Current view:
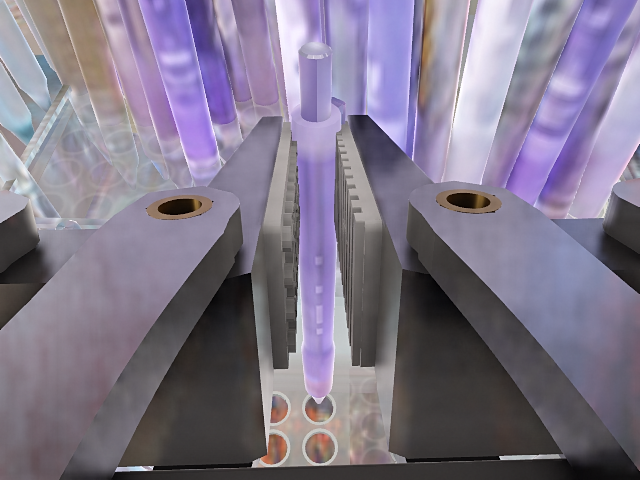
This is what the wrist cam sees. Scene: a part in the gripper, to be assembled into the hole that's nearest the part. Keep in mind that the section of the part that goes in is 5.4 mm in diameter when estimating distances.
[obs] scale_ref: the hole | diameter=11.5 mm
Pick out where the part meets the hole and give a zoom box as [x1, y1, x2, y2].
[270, 350, 370, 450]
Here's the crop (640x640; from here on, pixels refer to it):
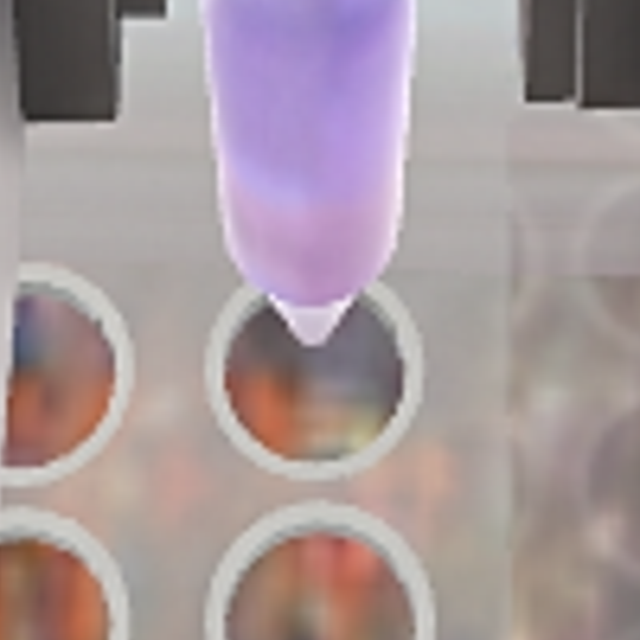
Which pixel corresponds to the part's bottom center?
[312, 336]
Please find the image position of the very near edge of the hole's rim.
[313, 462]
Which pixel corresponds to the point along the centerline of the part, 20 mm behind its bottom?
[310, 190]
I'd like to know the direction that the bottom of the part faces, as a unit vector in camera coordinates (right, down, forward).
[0.00, 0.68, 0.74]
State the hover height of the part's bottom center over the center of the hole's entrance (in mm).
1 mm
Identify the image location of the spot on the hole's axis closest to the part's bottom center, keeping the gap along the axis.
[314, 361]
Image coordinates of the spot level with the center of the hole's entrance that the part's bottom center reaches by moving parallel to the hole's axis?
[312, 342]
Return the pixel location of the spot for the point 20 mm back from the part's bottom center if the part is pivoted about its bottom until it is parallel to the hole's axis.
[314, 228]
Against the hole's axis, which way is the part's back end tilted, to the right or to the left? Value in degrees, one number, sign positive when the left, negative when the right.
+1
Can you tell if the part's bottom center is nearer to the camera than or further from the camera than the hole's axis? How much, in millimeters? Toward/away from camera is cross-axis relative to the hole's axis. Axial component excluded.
Further, 2 mm
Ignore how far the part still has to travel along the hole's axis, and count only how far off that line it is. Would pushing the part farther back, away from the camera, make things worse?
Yes
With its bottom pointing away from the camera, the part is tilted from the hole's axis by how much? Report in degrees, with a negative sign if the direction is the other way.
-6
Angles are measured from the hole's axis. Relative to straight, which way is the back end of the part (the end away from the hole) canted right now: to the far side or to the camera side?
Far side
